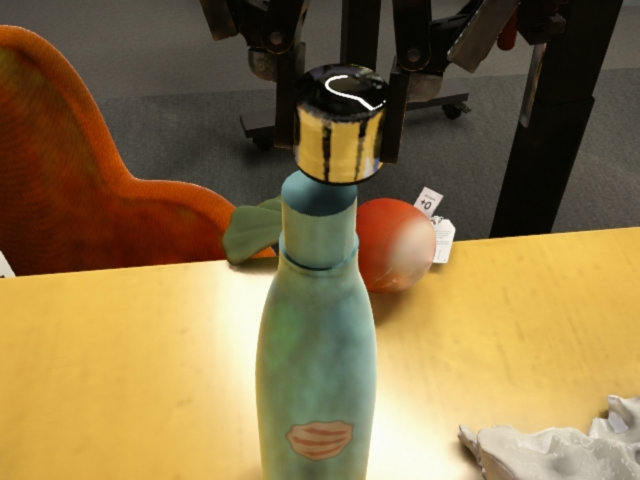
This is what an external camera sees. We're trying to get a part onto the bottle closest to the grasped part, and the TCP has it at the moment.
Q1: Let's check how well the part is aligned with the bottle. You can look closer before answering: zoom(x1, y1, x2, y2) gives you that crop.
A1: zoom(250, 40, 490, 280)
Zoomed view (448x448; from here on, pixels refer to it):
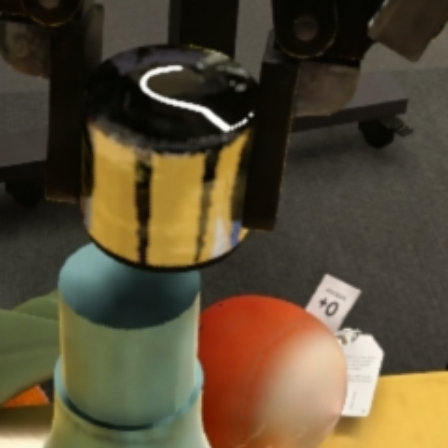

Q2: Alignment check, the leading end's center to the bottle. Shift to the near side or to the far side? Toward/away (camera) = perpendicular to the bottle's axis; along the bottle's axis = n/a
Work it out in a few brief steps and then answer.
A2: Leading end at (165, 219), bottle at (129, 280)
Gap along the axis ≈ 14.2 mm
Pushed straight on, it lands at (163, 267)
Its miss has a component of 13.6 px to the far side
Scale that way ≈ 2.95 px/mm
Offset = 13.6 / 2.95 = 4.6 mm
Answer: Near side
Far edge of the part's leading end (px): (166, 168)
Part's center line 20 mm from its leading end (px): (168, 144)
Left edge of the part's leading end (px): (83, 216)
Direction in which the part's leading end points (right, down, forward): [-0.02, 0.70, 0.71]
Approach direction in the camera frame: [-0.01, 0.70, 0.72]
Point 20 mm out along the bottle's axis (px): (130, 210)
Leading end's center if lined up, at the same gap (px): (130, 231)
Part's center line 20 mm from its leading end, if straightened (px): (168, 145)
